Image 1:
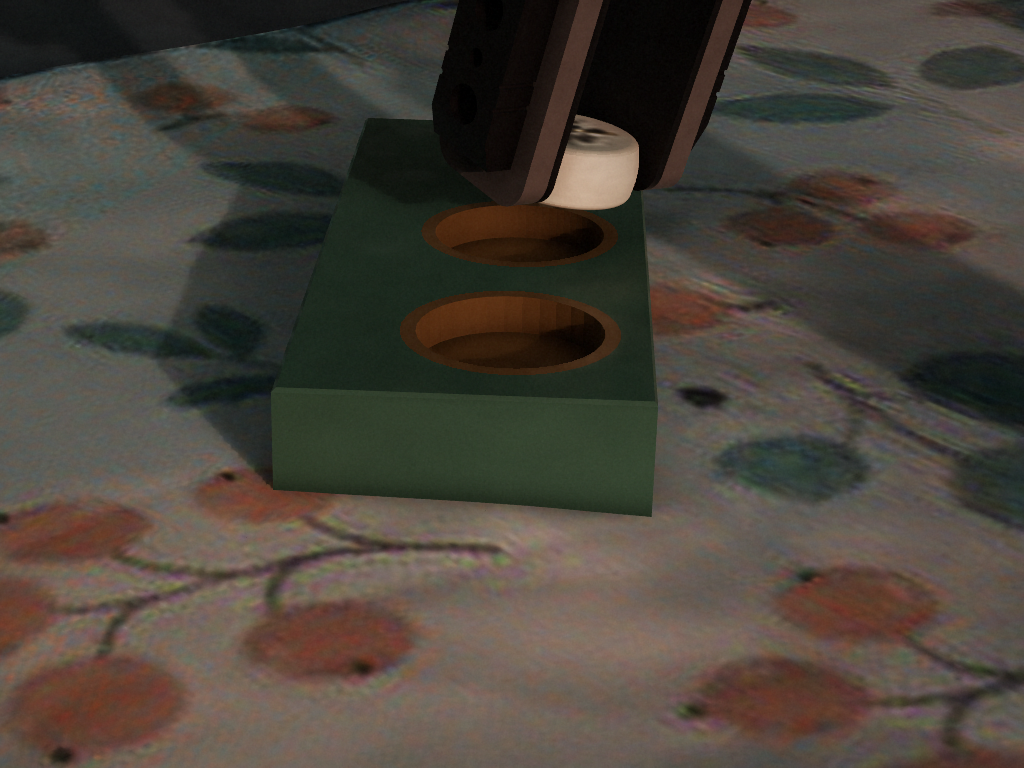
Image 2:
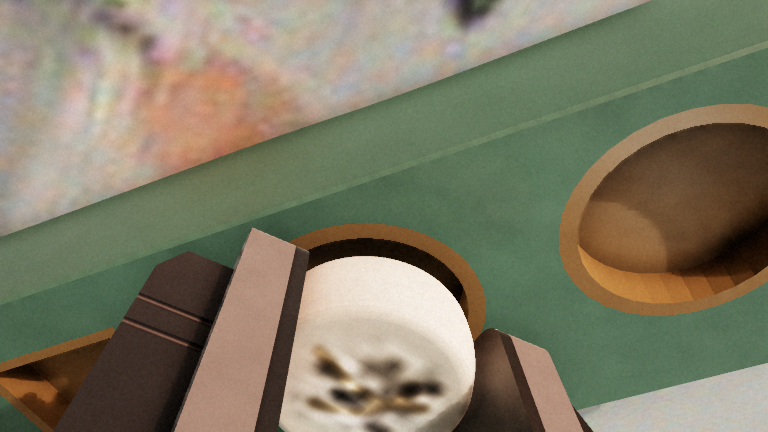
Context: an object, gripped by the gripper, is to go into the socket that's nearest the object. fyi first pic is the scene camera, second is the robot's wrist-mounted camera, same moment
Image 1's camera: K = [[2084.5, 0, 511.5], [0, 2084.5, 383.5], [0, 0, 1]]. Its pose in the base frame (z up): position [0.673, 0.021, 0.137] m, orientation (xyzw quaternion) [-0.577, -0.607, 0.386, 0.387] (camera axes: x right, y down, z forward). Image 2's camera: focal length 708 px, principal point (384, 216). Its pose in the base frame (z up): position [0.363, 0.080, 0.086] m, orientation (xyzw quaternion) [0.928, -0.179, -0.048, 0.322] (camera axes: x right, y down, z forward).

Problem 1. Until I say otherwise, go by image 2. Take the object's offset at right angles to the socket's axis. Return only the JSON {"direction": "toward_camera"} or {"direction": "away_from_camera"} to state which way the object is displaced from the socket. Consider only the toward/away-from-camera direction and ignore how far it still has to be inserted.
{"direction": "toward_camera"}
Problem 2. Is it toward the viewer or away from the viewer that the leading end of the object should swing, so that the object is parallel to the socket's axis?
toward
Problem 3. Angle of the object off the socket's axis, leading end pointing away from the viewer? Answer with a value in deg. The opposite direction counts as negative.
+7
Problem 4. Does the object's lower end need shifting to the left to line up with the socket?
yes
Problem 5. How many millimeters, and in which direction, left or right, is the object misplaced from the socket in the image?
0.6 mm, right
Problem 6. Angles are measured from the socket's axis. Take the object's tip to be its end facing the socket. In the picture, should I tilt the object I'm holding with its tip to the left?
Yes
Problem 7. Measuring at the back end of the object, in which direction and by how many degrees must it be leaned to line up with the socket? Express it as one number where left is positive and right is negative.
-4°
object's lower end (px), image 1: (559, 187)
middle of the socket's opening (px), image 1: (519, 232)
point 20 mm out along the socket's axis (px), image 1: (523, 119)
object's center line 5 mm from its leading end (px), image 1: (564, 159)
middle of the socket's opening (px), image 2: (364, 318)
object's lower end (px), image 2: (369, 332)
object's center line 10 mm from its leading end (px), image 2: (363, 393)
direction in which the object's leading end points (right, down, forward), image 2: [0.04, -0.52, 0.85]
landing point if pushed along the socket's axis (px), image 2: (368, 280)
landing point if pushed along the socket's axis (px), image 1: (557, 240)
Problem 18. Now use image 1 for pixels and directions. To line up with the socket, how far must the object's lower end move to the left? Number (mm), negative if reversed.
+6.4
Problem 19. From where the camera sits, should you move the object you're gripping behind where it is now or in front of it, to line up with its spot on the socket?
Behind
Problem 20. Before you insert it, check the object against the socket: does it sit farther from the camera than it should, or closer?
Closer
